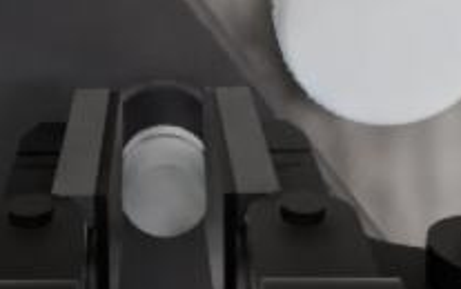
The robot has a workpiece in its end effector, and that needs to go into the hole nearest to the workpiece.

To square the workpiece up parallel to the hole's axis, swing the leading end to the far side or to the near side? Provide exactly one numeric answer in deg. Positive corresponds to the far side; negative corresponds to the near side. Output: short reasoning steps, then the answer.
If it were straight, the workpiece would be seen about 28° from end-on
It's seen about 29° from end-on
Its tail end leans 29 - 28 = 1° to the far side, so its leading end points to the near side
=> +1
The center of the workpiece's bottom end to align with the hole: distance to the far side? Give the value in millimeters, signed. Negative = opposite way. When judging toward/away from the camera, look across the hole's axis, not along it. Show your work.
Leading end at [164, 166], hole at [162, 135]
Gap along the axis ≈ 15.9 mm
Pushed straight in, it lands at [164, 120]
Its miss has a component of 14.9 px to the near side
Scale that way ≈ 5.38 px/mm
Offset = 14.9 / 5.38 = 2.8 mm
=> +2.8
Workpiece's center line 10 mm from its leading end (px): [164, 200]
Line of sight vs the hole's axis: 27 degrees
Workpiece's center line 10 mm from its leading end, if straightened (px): [165, 199]
